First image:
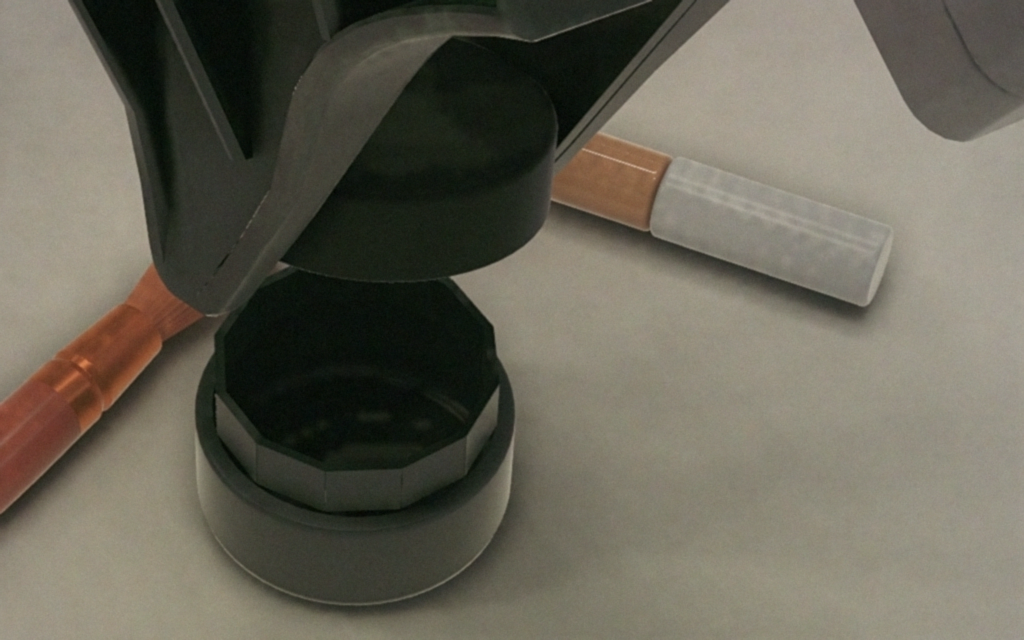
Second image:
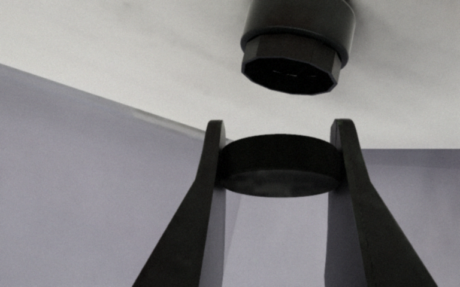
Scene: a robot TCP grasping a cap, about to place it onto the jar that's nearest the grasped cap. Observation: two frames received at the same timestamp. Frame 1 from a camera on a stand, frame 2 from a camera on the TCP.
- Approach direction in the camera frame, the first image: [-0.05, 0.65, 0.76]
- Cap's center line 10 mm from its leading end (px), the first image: (380, 127)
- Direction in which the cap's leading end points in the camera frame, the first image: [-0.08, 0.83, 0.55]
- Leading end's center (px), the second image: (278, 154)
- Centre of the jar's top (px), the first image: (355, 359)
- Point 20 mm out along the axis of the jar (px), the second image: (277, 122)
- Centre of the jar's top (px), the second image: (287, 77)
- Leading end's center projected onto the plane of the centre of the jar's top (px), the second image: (294, 79)
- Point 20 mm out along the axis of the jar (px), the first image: (357, 266)
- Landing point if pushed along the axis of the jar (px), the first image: (372, 348)
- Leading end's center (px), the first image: (376, 190)
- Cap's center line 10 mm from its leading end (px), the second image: (278, 178)

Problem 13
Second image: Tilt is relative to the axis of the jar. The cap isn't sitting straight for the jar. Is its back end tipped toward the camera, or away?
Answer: Toward

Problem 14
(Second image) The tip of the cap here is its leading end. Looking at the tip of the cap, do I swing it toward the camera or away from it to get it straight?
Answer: Toward
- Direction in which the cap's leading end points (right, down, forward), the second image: [0.04, -0.93, 0.35]

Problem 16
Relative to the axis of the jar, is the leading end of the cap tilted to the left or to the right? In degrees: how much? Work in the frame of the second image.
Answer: 12 deg left

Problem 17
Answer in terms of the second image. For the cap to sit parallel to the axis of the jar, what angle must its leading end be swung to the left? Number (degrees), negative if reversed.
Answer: -12

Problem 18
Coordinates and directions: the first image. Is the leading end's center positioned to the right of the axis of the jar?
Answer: Yes

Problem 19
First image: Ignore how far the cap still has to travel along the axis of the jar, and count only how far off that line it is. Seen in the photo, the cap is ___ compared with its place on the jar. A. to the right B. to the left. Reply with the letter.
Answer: A

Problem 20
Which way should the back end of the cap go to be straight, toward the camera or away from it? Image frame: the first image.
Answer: Toward the camera, by 16°.

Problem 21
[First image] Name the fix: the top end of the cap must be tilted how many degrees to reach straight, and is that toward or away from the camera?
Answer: 16 degrees toward the camera
